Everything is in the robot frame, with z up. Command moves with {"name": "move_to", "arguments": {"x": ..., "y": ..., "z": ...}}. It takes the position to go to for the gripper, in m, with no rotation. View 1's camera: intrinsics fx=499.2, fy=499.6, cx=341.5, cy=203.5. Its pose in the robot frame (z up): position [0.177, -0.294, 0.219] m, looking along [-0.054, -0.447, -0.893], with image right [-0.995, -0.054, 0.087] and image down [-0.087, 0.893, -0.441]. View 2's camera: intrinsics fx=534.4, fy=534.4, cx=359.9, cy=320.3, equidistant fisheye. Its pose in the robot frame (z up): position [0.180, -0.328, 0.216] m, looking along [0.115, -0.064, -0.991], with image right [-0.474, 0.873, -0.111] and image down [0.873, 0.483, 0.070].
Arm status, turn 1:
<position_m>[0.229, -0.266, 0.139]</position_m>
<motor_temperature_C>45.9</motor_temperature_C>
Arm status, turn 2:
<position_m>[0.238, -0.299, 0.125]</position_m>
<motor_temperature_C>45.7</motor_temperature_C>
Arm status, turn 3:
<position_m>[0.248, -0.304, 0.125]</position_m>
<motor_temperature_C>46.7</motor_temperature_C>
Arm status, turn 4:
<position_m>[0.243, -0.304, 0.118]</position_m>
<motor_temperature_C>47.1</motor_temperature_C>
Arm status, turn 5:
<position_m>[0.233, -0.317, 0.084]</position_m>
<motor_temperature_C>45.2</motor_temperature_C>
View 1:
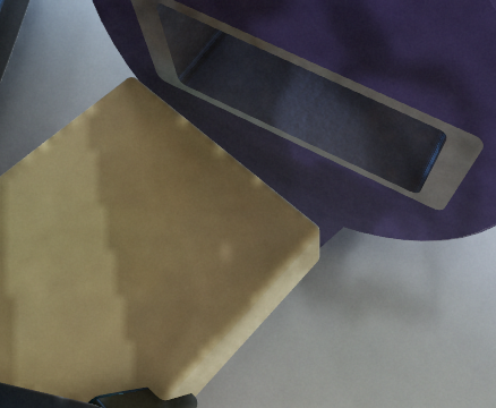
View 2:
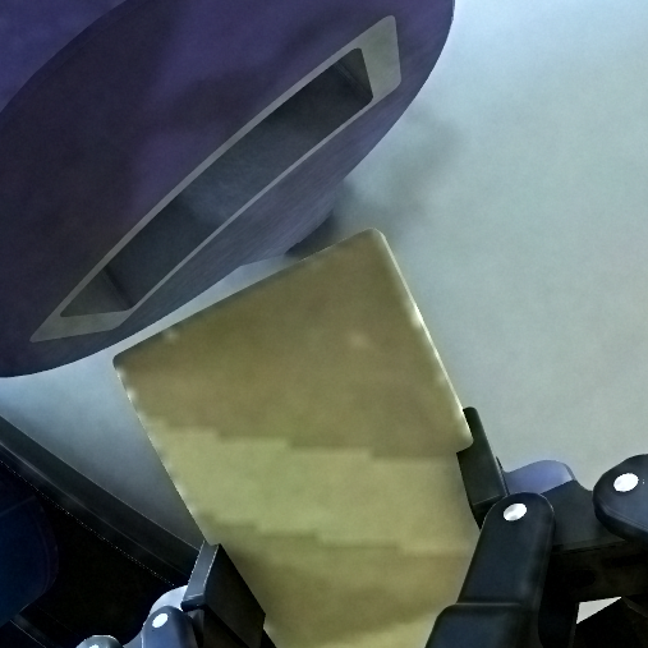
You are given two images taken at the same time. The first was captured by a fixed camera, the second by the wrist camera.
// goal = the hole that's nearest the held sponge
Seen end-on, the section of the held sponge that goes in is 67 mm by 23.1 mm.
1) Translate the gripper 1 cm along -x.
{"name": "move_to", "arguments": {"x": 0.223, "y": -0.317, "z": 0.084}}
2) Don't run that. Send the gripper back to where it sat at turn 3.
{"name": "move_to", "arguments": {"x": 0.248, "y": -0.304, "z": 0.125}}
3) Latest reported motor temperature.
45.2 C
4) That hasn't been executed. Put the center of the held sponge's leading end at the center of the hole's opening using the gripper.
{"name": "move_to", "arguments": {"x": 0.216, "y": -0.324, "z": 0.104}}
